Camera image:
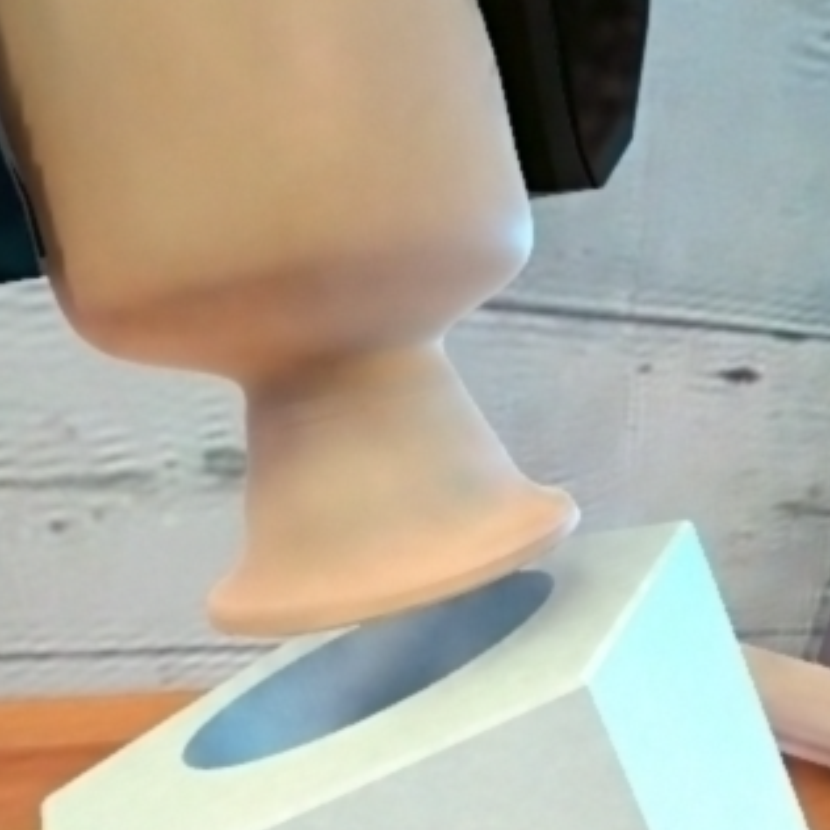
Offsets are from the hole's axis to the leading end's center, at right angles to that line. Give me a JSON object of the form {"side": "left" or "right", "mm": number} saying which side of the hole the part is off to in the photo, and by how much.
{"side": "right", "mm": 7.4}
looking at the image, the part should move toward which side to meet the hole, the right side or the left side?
the left side
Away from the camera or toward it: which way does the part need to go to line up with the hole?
away
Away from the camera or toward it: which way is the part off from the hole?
toward
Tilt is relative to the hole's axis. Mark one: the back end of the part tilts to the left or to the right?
right
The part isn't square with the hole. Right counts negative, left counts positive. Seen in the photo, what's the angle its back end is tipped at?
-7°
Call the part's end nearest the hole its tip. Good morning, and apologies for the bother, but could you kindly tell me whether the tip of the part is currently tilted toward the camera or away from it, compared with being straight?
Away
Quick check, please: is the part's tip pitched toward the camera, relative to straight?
No
